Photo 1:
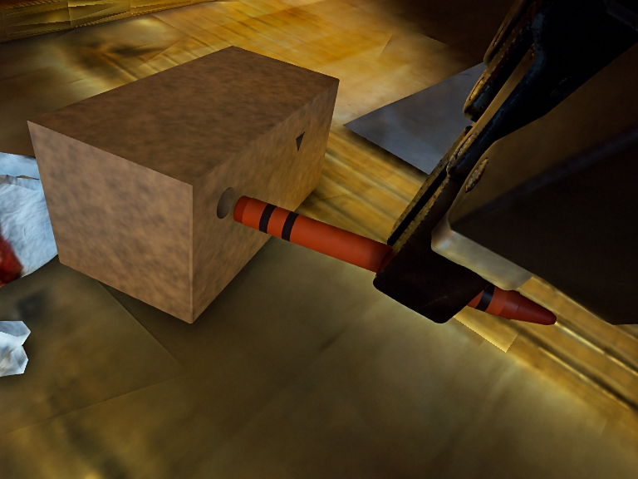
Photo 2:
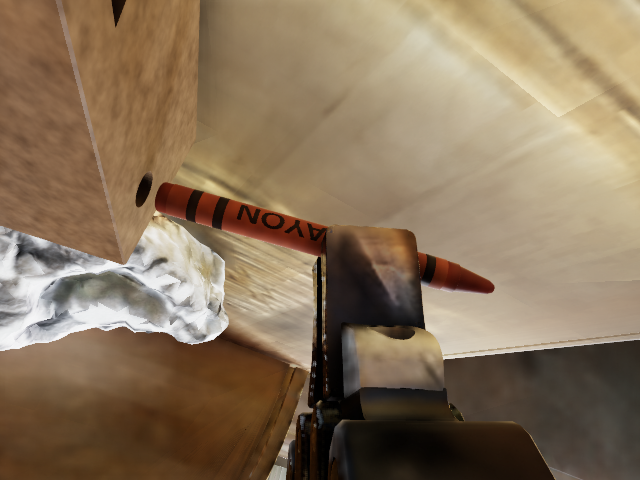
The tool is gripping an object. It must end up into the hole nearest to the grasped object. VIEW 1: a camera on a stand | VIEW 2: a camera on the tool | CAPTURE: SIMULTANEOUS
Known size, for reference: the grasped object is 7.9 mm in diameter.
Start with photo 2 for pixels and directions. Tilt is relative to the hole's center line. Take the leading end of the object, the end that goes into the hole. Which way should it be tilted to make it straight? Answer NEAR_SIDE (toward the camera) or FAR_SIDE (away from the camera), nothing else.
NEAR_SIDE
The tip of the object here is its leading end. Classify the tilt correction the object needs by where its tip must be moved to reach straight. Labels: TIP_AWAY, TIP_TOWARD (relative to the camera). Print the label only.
TIP_TOWARD
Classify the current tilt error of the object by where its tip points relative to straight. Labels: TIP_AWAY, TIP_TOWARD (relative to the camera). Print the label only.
TIP_AWAY
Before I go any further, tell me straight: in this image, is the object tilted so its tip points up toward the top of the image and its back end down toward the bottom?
No
